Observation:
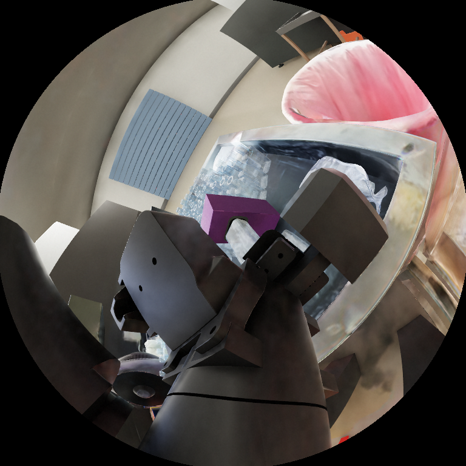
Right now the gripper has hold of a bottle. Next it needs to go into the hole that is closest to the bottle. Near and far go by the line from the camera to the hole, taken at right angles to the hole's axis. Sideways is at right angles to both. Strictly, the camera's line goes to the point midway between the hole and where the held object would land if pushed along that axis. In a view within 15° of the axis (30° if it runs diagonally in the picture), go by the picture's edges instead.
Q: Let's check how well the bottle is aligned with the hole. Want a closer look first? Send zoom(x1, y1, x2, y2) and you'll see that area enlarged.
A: zoom(180, 190, 280, 290)
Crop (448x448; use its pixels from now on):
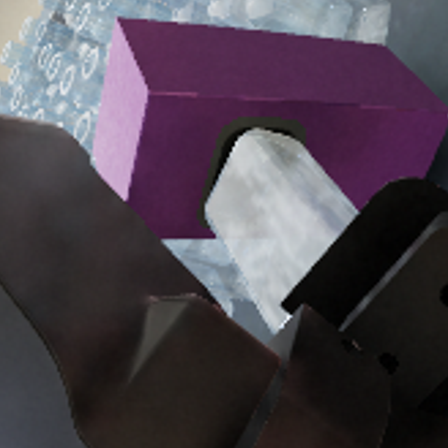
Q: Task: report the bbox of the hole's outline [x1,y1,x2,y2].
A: [206, 127, 297, 221]
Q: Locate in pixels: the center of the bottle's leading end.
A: (250, 177)
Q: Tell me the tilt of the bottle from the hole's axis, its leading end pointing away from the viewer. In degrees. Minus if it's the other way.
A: 2
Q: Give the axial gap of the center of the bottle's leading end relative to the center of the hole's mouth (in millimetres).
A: 3
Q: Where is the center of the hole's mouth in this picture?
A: (251, 176)
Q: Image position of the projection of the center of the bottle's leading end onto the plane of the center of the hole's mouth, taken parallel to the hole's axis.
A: (246, 171)
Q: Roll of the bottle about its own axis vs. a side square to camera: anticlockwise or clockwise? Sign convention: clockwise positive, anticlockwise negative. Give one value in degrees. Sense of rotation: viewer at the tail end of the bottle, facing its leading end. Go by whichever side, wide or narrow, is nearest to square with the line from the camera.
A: -35
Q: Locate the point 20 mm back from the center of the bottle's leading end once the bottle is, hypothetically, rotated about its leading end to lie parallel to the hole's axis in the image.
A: (272, 218)
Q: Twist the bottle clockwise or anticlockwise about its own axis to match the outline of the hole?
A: anticlockwise
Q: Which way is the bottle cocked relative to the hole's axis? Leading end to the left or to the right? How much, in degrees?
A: 4° left
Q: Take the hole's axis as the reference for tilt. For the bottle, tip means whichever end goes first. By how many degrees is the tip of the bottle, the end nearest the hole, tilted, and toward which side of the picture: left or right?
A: 4° to the left
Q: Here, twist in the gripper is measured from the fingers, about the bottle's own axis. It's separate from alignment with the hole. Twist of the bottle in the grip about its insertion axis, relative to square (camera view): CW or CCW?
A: CCW
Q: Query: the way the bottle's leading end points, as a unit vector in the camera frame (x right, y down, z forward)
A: [-0.36, -0.55, 0.75]
